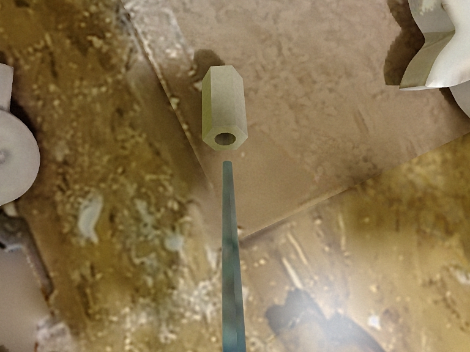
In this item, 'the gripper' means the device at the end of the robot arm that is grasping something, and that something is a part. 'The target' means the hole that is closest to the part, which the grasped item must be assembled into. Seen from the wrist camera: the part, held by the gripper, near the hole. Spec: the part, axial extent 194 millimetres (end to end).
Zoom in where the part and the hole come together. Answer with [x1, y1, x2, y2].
[140, 100, 310, 270]
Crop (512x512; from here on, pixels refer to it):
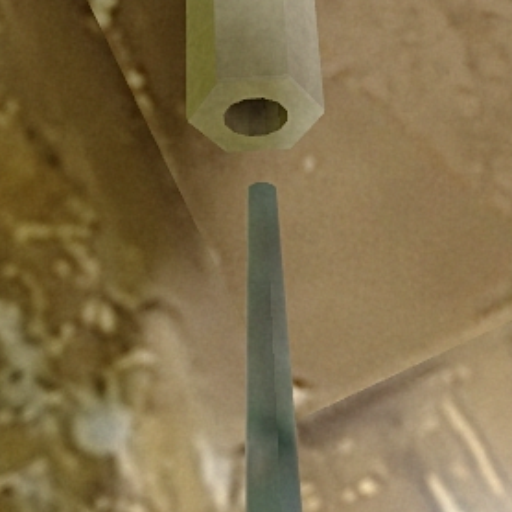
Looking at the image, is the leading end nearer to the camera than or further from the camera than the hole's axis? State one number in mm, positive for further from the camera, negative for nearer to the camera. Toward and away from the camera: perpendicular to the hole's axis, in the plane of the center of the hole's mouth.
-2.0
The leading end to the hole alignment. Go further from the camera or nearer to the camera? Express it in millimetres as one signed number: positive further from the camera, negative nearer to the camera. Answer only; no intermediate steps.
+2.0
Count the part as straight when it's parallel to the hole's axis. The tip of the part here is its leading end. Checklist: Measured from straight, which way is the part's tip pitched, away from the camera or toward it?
The tip is pitched 2° away from the camera.
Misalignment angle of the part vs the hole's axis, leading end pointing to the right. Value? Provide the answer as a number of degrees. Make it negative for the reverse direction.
0
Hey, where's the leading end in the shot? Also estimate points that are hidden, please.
(261, 190)
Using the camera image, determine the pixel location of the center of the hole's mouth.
(255, 117)
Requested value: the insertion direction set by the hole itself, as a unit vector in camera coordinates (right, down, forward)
[-0.05, -0.87, 0.49]
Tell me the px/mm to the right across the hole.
8.0
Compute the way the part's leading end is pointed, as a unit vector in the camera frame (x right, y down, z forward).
[-0.05, -0.85, 0.52]
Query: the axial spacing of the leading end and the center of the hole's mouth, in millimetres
11.9 mm
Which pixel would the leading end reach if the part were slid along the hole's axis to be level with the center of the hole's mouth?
(257, 108)
